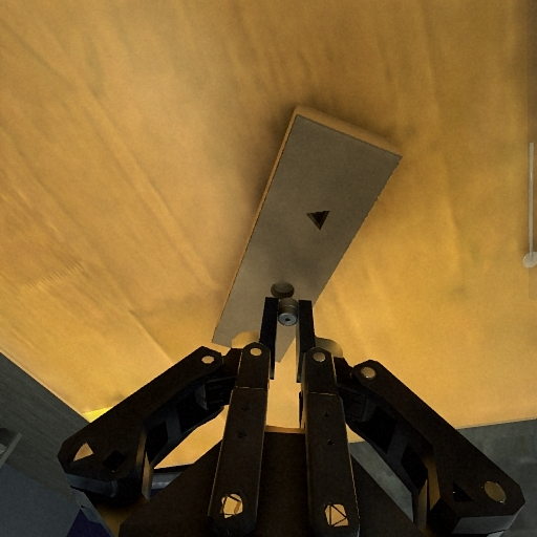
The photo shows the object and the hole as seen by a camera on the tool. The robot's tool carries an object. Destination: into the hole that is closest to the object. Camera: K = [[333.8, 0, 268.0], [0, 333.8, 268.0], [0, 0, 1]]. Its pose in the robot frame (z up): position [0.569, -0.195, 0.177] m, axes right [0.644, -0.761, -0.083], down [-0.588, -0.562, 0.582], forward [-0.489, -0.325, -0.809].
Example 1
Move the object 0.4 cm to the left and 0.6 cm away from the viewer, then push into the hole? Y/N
No. Tilt the object's rear end 5° toward the viewer, pivoting on its leading end. Then make that move, and push it straight in.

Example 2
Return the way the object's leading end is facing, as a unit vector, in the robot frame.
[0.08, 0.06, -1.00]

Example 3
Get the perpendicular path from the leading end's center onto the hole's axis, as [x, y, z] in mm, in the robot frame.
[-7.4, -1.0, 0.0]

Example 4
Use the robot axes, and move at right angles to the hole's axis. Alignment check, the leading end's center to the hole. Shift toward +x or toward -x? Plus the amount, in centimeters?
-x, 0.7 cm

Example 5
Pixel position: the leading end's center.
(288, 304)

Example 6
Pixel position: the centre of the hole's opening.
(282, 290)

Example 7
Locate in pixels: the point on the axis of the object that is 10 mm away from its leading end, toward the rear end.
(287, 318)

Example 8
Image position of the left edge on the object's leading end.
(278, 303)

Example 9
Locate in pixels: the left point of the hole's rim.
(270, 290)

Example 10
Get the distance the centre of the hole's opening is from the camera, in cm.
19.6 cm

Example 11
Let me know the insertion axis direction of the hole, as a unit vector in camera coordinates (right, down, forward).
[0.08, -0.58, 0.81]

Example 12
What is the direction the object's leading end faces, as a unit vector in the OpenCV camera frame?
[0.09, -0.66, 0.75]

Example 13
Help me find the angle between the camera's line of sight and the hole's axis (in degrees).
40°

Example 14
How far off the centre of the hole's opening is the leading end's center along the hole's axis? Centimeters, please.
1.8 cm

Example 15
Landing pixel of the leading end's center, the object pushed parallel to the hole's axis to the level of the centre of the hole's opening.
(289, 282)
